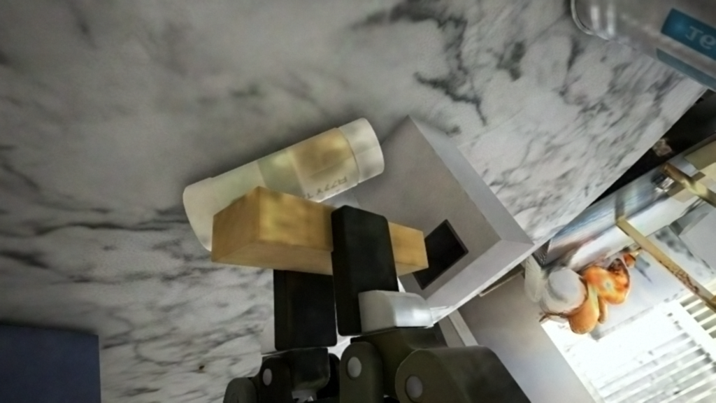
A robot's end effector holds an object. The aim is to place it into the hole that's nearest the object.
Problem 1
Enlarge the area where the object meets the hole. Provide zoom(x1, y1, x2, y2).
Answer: zoom(130, 0, 520, 390)
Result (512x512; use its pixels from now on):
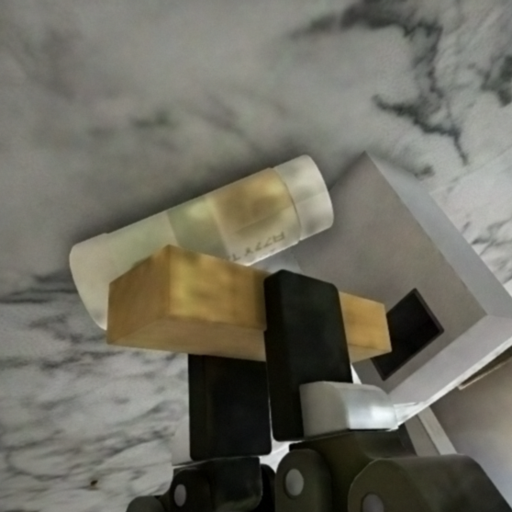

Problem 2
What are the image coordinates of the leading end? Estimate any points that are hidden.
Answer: (355, 337)

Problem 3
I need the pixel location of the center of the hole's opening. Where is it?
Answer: (399, 335)

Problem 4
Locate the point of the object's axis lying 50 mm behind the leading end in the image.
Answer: (227, 313)

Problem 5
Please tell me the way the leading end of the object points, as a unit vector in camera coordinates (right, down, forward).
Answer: [0.70, 0.21, 0.68]

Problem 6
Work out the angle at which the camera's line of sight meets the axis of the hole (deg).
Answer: 34°

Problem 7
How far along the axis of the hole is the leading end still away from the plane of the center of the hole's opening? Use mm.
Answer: 30.4 mm

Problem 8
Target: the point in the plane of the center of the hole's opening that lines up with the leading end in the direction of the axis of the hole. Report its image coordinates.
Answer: (409, 340)

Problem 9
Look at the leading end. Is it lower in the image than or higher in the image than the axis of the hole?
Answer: Lower

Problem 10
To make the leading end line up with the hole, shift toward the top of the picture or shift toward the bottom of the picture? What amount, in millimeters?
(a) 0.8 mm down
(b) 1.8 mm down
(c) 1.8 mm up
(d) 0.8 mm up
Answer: c

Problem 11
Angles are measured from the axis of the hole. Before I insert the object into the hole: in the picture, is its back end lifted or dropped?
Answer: Lifted

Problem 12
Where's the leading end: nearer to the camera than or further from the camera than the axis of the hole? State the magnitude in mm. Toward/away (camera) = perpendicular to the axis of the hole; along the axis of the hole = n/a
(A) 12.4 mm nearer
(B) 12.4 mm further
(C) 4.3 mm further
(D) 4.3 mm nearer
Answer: D

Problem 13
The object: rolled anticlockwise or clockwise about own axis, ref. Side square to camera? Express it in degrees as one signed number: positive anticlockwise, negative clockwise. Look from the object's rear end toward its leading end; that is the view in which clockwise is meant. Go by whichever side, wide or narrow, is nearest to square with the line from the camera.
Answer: 23

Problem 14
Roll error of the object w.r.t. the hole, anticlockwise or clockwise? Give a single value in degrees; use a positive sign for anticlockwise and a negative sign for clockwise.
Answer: -21
